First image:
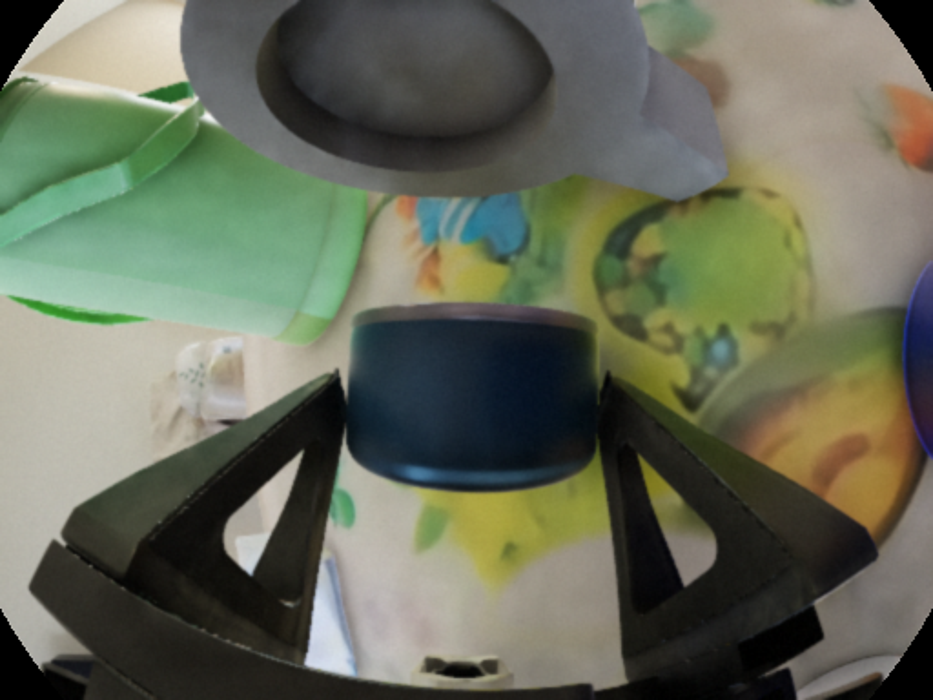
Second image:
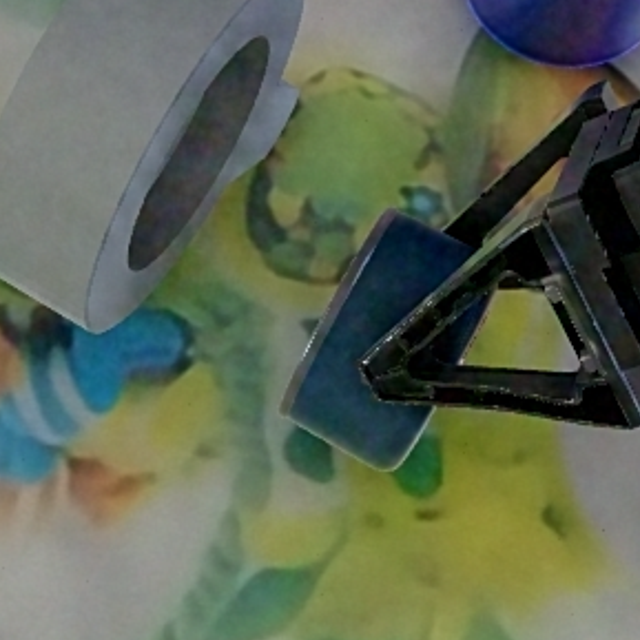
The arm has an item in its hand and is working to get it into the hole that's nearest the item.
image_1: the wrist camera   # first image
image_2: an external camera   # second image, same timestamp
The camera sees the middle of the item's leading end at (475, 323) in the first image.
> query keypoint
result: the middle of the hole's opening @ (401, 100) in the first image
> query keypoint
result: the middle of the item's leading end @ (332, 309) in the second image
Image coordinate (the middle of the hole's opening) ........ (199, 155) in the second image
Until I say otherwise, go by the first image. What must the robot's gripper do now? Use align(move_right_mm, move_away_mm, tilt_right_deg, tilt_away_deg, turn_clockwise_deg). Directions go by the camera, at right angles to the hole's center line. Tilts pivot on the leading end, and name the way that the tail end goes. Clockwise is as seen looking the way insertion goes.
align(-27.3, -30.5, -3, 0, 0)
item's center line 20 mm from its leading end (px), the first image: (472, 392)
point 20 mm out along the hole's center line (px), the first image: (386, 164)
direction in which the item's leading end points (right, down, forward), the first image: [0.03, -1.00, 0.05]
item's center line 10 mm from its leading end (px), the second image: (362, 325)
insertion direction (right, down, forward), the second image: [-0.85, -0.50, 0.14]
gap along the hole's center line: 50.5 mm
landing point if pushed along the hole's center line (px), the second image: (188, 225)
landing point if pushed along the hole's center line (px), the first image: (488, 170)
